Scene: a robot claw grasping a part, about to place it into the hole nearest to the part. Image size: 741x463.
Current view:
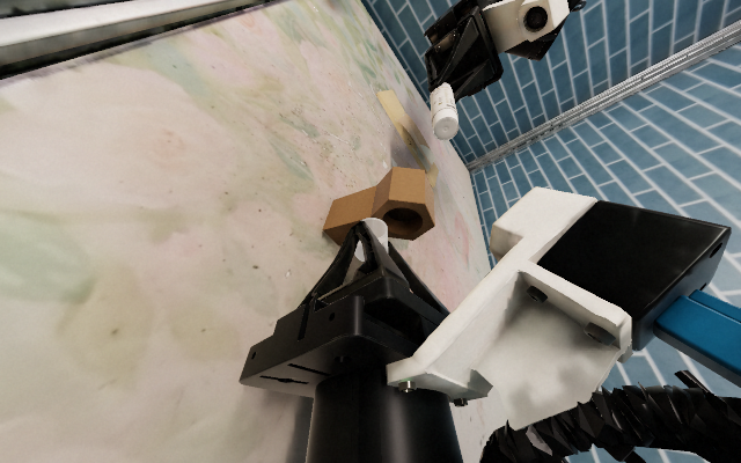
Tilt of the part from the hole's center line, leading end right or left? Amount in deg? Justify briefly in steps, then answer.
Leading end at [371, 229]
10 mm back along its center line: [371, 238]
If it were straight, that would be at [369, 238]
The difference has a component of 1.5 px right
At about 1.27 px/mm, that's 1.5 / 1.27 = 1.2 mm
Its rear end leans asin(1.2 / 10) = 7° that way, so its leading end points left
So: Left, 7°
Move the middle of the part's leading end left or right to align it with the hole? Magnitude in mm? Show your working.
Leading end at [371, 229], hole at [402, 222]
Gap along the axis ≈ 2.2 mm
Pushed straight in, it lands at [372, 227]
Its miss has a component of 29.1 px left
Scale that way ≈ 1.25 px/mm
Offset = 29.1 / 1.25 = 23.3 mm
So: Right, 23.3 mm
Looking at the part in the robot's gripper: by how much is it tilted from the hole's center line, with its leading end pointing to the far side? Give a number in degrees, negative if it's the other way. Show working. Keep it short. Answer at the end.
If it were straight, the part would be seen about 51° from end-on
It's seen about 45° from end-on
Its rear end leans 51 - 45 = 6° to the near side, so its leading end points to the far side
So: +6
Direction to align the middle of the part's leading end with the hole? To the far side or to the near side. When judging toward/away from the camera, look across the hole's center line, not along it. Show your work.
Leading end at [371, 229], hole at [402, 222]
Gap along the axis ≈ 2.2 mm
Pushed straight in, it lands at [372, 227]
Its miss has a component of 8.9 px to the far side
Scale that way ≈ 0.81 px/mm
Offset = 8.9 / 0.81 = 11.0 mm
So: Near side
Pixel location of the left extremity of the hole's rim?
[382, 219]
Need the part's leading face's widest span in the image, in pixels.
31 px
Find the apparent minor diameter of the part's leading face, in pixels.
22 px
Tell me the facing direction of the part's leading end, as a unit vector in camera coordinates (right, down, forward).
[0.02, -0.72, 0.70]
